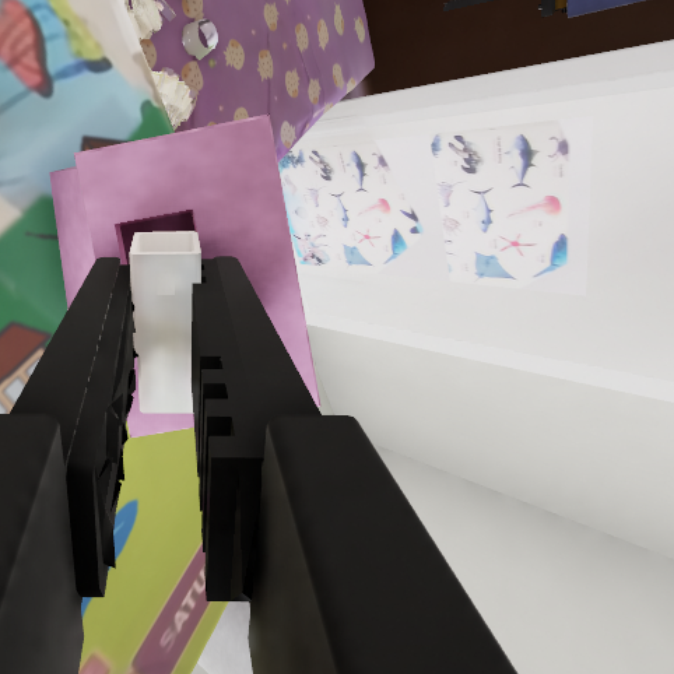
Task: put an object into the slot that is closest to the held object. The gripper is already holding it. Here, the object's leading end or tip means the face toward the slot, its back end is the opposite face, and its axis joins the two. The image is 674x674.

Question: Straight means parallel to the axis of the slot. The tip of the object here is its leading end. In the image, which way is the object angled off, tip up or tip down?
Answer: Tip up

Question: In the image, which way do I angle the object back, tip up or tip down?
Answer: Tip down

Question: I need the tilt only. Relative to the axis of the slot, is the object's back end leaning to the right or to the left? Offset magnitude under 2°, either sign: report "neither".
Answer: neither

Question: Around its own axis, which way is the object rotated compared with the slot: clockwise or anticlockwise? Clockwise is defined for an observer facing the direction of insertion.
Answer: clockwise

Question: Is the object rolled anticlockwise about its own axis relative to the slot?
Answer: no

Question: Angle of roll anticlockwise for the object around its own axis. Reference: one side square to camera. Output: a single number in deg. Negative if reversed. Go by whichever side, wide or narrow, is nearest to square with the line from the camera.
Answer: 2
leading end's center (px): [167, 307]
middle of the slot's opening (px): [169, 302]
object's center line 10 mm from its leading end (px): [166, 341]
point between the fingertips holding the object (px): [166, 304]
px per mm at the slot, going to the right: 5.8

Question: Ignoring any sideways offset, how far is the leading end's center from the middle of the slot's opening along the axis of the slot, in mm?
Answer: Unclear from nearly end-on: probably 0 to 11 mm. A side view would help.
